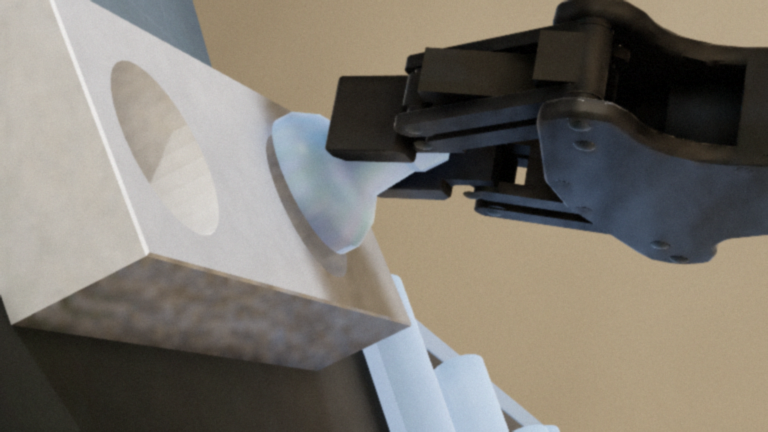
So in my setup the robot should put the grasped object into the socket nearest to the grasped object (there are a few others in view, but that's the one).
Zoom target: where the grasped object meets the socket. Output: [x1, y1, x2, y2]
[160, 60, 450, 350]
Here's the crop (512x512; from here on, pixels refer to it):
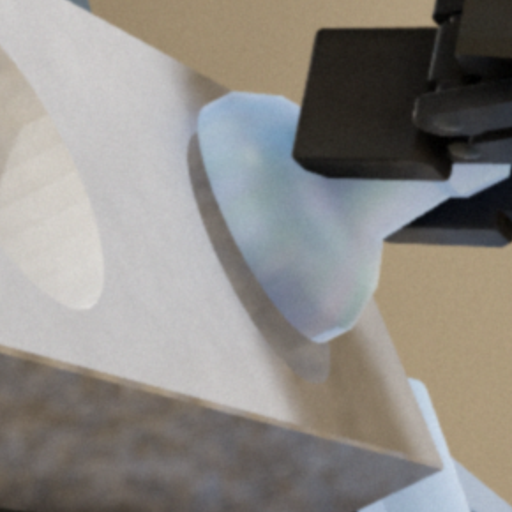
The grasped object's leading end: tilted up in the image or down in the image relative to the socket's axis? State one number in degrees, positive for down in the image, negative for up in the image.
0
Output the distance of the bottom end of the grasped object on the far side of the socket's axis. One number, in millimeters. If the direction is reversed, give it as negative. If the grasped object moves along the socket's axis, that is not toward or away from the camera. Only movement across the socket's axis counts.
0.8
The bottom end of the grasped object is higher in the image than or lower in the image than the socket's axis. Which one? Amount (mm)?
higher, 3.7 mm
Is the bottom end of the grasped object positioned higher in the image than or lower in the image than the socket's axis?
higher
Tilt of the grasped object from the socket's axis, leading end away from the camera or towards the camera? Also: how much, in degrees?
0°
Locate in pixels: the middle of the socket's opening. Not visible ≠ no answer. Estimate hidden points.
[260, 257]
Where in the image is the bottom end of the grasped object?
[266, 223]
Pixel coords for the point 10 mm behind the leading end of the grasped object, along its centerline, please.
[331, 190]
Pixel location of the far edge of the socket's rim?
[291, 240]
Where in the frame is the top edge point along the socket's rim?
[196, 131]
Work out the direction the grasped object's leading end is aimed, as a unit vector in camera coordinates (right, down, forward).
[-0.87, 0.43, 0.23]
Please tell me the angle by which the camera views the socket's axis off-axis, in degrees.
75°
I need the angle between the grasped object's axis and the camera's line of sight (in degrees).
75°
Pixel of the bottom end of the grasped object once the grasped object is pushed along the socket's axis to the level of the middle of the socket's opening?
[249, 231]
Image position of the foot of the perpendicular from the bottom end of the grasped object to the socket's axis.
[277, 248]
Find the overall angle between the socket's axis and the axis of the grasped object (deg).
0°
